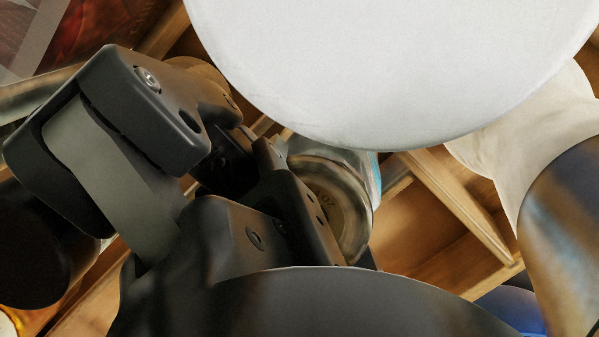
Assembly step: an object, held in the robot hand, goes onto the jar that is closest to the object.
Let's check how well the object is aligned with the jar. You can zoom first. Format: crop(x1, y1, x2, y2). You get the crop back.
crop(200, 80, 450, 330)
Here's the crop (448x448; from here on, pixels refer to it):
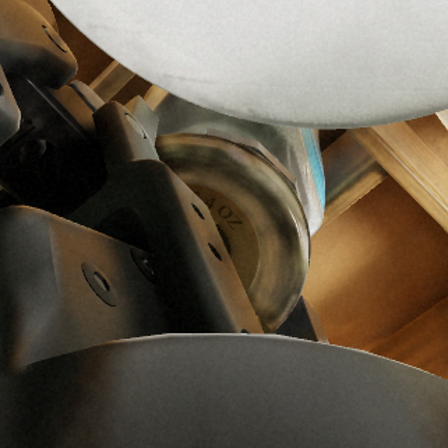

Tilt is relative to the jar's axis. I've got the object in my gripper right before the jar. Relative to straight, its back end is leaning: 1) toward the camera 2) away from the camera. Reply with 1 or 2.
1

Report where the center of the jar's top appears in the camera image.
(206, 227)

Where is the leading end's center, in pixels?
(191, 244)

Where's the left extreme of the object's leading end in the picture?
(77, 214)

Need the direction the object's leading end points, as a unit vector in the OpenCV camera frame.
[0.13, -0.33, 0.94]

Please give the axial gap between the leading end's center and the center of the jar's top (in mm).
8.9

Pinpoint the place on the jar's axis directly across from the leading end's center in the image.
(201, 246)

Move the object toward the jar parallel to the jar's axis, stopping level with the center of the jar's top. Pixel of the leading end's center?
(196, 225)
